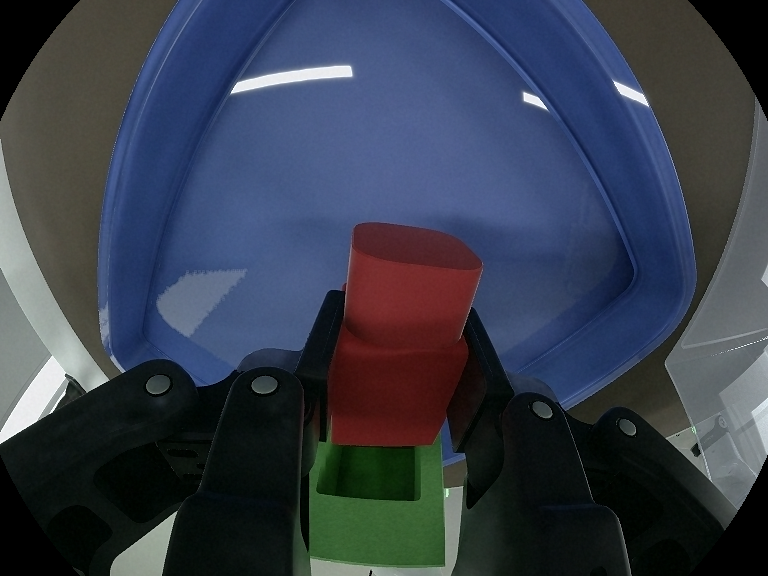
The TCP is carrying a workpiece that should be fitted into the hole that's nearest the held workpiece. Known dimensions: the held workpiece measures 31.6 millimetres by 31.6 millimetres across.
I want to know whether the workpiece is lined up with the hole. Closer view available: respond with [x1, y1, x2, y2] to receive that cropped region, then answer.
[140, 110, 580, 550]
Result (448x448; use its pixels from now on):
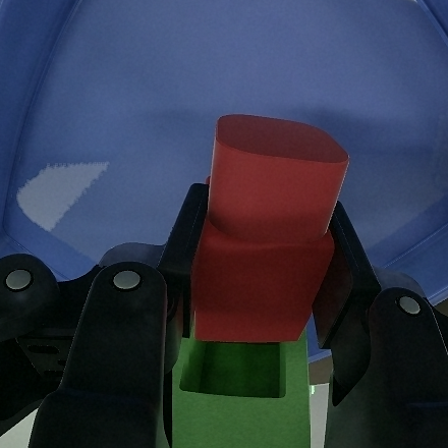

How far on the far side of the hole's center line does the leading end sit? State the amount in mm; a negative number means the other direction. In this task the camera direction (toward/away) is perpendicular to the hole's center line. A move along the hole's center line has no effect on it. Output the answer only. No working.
12.6

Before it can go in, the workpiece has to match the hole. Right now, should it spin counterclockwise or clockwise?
clockwise

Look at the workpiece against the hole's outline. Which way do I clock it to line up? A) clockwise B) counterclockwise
A

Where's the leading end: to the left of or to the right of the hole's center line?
right

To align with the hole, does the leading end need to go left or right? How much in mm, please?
left, 4.5 mm

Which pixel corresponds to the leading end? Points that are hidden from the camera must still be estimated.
(244, 302)

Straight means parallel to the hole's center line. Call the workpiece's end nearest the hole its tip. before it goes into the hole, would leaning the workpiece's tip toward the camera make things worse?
yes

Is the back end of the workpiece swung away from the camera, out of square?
Yes

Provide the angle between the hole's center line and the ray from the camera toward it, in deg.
23 degrees

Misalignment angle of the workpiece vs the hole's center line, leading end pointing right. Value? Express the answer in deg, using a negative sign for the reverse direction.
-11

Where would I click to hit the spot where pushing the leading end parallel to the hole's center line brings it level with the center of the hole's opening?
(245, 317)

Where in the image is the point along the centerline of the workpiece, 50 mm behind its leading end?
(274, 163)

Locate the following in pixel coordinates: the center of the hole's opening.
(235, 350)

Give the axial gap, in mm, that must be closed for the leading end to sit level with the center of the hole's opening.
10.4 mm

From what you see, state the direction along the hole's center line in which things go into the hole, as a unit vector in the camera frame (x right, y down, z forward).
[0.02, 0.83, 0.56]

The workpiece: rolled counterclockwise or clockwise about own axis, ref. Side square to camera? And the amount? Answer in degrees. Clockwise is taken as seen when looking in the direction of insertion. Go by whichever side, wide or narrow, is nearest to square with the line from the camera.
counterclockwise, 14 degrees

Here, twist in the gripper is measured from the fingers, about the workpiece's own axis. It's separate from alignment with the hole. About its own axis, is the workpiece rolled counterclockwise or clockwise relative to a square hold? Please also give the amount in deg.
counterclockwise, 8 degrees
